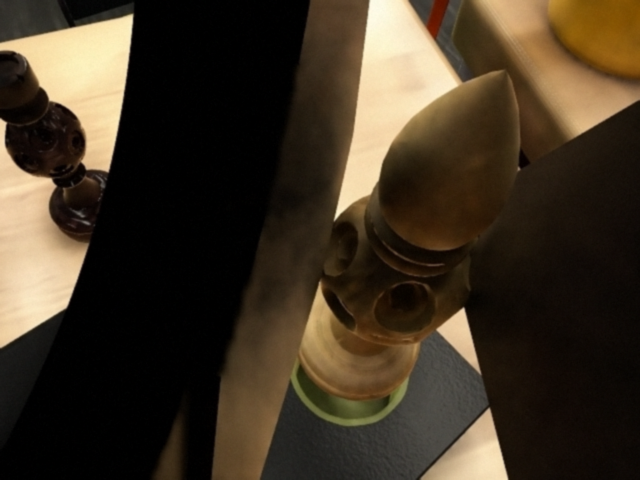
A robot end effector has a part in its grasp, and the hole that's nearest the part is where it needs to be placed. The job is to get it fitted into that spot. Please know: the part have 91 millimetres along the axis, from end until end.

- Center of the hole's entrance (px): (348,362)
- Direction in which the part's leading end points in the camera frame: [-0.08, 0.43, 0.90]
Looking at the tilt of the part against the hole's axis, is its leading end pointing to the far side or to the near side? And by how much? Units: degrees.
2 degrees to the far side
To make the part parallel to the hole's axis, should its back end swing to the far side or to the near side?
Far side
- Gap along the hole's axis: 26.8 mm
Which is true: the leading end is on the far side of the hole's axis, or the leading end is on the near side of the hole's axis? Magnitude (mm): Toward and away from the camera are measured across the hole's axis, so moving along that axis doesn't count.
1.6 mm to the near side
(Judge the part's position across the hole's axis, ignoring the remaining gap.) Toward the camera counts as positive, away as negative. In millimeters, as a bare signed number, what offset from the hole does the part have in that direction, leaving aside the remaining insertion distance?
1.6
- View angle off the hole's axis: 16 degrees
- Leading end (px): (354,338)
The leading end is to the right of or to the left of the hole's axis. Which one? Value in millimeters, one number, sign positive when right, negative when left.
0.0
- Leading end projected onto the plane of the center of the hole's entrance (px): (347,367)
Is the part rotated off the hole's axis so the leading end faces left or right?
Left
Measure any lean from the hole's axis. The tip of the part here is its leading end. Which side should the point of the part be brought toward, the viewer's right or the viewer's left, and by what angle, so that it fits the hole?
The viewer's right, 4°
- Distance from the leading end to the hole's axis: 1.6 mm
